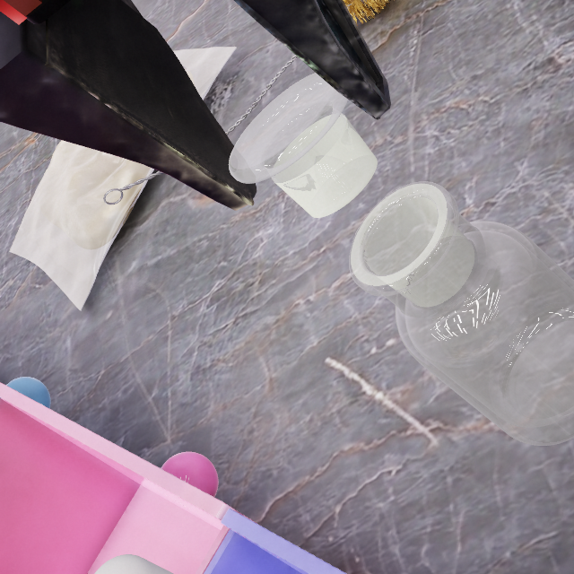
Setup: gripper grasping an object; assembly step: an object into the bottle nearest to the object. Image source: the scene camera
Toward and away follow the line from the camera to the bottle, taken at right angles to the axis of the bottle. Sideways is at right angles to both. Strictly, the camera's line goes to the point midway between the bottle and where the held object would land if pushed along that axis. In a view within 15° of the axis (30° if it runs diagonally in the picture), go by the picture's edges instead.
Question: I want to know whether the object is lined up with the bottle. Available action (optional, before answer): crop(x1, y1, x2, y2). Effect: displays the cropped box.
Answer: crop(230, 140, 470, 380)
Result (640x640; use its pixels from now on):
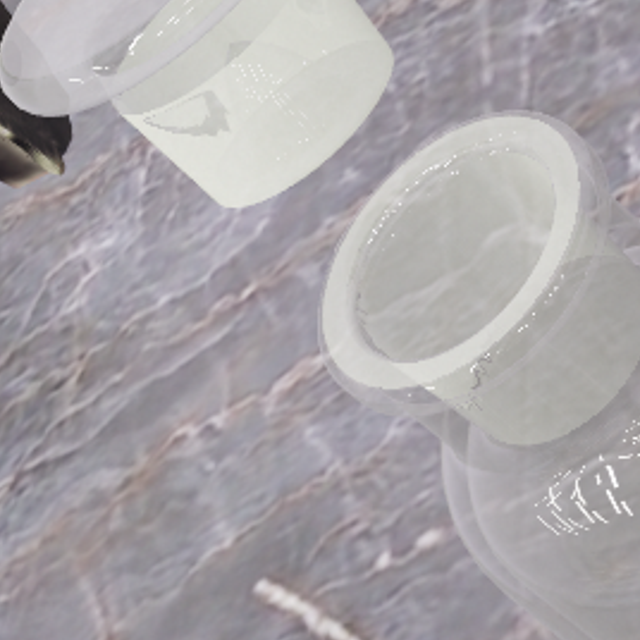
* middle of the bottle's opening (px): x=449, y=250
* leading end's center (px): x=301, y=122
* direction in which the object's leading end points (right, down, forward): [0.64, 0.66, 0.39]
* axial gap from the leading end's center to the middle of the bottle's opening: 20.8 mm
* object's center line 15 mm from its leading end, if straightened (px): x=202, y=35
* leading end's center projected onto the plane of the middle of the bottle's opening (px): x=432, y=237
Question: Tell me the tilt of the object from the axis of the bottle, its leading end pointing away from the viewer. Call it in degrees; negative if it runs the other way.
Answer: -12
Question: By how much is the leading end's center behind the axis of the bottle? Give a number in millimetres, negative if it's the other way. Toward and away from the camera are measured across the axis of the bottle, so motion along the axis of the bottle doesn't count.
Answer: 3.5
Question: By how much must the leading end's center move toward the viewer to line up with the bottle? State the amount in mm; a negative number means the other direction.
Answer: 3.5
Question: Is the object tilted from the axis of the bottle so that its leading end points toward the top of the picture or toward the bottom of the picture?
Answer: down
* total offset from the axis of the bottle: 3.5 mm
